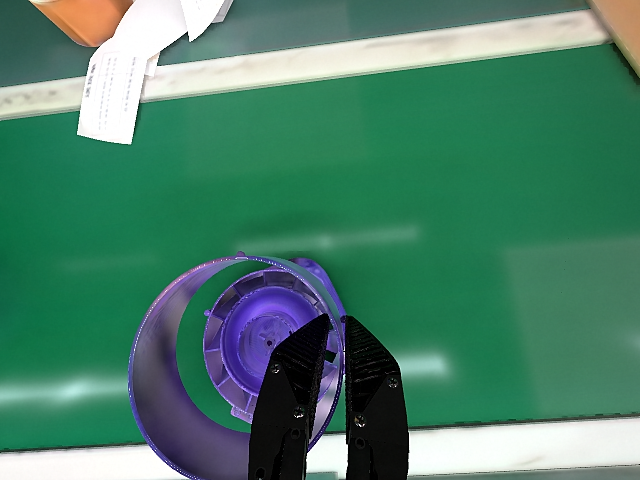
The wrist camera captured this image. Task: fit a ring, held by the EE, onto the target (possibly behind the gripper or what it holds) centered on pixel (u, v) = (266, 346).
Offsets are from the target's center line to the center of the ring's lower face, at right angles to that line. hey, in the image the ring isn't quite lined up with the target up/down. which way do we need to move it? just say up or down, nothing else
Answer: down

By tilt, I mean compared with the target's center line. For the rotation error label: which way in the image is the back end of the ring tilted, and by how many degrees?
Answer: Right, 4°
